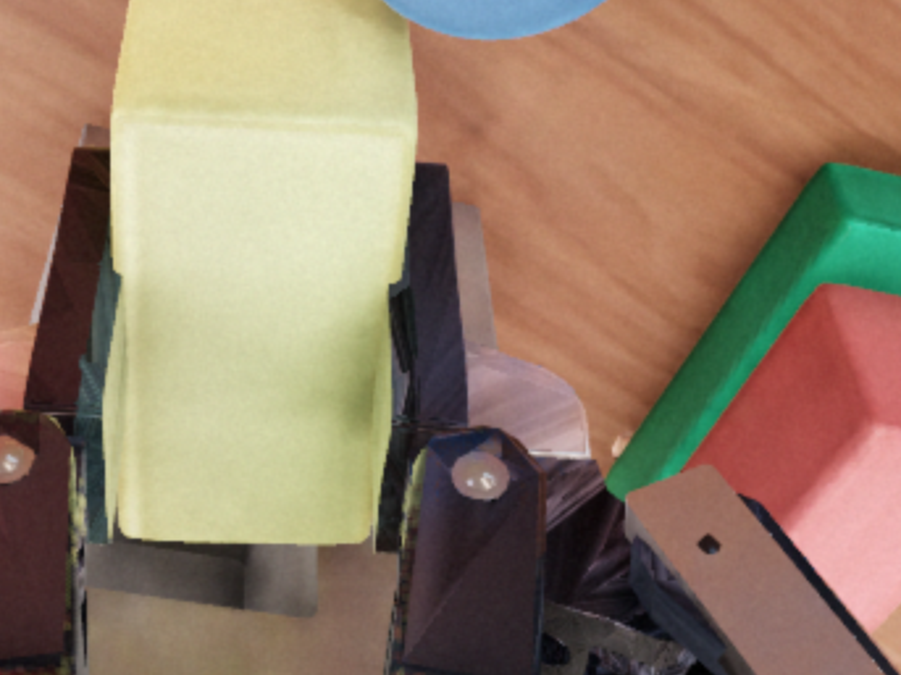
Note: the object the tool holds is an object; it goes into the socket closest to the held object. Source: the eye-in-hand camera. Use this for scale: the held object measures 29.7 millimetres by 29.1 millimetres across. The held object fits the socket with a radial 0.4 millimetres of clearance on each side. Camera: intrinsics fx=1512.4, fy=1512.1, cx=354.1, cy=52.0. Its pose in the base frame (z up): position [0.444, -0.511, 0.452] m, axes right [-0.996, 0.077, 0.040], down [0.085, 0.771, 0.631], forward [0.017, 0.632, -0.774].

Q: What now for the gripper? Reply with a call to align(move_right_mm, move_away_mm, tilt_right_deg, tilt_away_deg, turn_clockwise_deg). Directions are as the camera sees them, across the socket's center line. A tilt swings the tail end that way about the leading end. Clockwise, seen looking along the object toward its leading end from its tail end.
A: align(-3.1, -1.3, 14, -1, -1)
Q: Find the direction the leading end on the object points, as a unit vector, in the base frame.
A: [0.15, 0.98, 0.10]
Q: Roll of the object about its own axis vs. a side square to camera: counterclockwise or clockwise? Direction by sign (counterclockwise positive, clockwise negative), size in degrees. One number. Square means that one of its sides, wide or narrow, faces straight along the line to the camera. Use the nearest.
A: 0.4
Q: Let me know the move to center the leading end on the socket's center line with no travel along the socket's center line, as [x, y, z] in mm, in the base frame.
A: [3.1, -1.3, 0.3]
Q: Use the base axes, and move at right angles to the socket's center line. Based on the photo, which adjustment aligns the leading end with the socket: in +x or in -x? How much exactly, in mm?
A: +x, 3 mm
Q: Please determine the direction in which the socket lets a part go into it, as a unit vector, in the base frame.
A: [0.38, 0.93, 0.00]
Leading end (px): (248, 448)
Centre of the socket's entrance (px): (202, 492)
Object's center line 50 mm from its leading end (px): (264, 118)
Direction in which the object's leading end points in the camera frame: [-0.07, 0.83, 0.55]
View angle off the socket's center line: 36.6 degrees
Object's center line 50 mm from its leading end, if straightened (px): (376, 161)
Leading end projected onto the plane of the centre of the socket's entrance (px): (228, 494)
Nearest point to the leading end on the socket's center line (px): (222, 446)
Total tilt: 14.5 degrees
